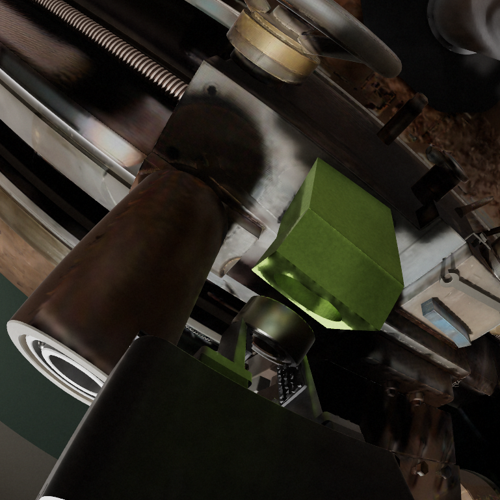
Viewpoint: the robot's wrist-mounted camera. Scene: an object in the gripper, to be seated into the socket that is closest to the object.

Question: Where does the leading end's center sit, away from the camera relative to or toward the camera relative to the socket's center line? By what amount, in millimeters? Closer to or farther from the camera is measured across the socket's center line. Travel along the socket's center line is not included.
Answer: Unclear from this view: somewhere between 12 mm toward and 1 mm away. A closer look or another angle would help.

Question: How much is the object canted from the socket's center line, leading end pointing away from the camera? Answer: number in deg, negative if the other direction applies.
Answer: 12.2

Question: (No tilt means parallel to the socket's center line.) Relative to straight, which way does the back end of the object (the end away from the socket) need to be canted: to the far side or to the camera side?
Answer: Far side

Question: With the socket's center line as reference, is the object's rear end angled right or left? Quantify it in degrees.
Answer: Right, 0.8°

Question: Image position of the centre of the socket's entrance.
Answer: [307, 298]

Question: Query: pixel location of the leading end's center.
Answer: [282, 320]

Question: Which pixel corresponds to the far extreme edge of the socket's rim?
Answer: [301, 305]

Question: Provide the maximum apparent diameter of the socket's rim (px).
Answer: 81 px

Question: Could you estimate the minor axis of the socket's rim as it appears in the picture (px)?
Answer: 19 px

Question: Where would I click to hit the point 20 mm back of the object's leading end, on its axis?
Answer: [264, 344]

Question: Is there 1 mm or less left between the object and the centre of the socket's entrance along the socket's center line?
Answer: No

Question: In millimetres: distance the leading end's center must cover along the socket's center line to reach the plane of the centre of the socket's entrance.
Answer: 22 mm

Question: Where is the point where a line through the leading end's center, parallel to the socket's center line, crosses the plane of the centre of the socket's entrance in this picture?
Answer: [301, 293]

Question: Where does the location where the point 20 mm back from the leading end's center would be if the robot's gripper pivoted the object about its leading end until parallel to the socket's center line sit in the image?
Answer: [263, 344]

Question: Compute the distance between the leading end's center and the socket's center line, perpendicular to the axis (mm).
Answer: 6 mm
